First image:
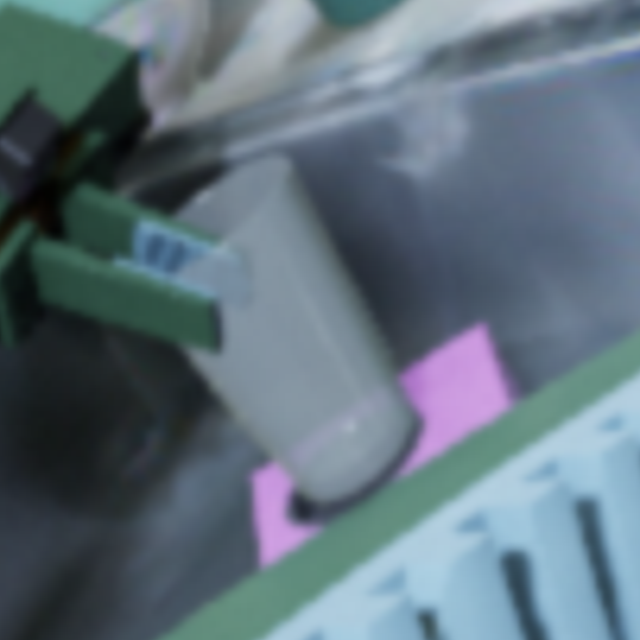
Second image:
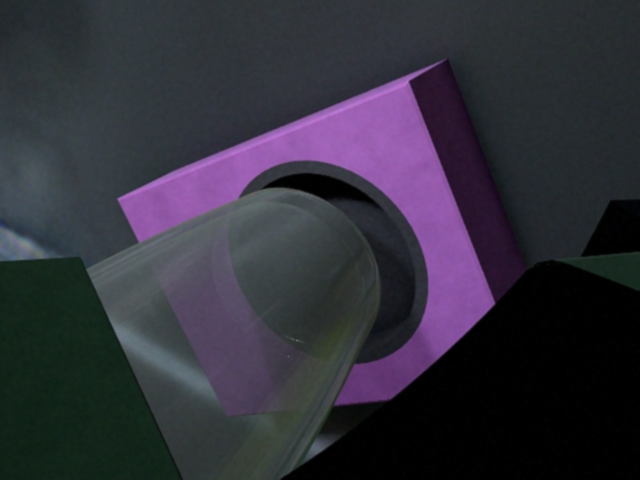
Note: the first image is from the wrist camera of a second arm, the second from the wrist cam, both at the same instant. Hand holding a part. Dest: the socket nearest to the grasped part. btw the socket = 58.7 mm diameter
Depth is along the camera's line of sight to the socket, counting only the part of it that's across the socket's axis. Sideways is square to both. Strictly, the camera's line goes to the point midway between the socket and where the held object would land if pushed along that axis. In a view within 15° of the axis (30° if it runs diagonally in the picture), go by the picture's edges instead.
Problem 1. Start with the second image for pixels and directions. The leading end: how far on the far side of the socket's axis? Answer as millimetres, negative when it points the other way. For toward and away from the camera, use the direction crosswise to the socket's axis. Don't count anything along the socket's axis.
+4
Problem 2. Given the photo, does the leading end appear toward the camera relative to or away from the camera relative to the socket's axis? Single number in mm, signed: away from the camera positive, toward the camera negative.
+4
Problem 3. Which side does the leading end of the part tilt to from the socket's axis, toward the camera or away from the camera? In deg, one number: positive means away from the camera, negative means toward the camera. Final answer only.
+1
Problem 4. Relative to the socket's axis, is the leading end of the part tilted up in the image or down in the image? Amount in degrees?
up, 1°
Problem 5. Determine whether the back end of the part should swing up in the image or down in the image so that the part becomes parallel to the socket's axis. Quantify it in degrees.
up, 1°
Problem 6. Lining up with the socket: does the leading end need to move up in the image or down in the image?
down
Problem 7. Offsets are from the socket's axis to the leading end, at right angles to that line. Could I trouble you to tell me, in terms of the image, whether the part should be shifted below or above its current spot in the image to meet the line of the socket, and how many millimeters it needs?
Below, 4 mm
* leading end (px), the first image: (361, 453)
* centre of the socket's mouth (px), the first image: (354, 465)
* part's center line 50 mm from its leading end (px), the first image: (293, 351)
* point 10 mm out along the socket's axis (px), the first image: (341, 445)
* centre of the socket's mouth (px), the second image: (321, 267)
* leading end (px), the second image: (299, 270)
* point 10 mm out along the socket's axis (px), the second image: (305, 282)
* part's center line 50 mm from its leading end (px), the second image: (204, 361)
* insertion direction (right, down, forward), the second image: [0.46, -0.39, 0.80]
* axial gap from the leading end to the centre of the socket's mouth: 3 mm
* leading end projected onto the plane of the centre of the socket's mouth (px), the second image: (304, 265)
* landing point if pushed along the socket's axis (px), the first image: (365, 460)
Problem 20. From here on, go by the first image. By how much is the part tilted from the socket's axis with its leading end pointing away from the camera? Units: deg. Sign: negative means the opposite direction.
-1
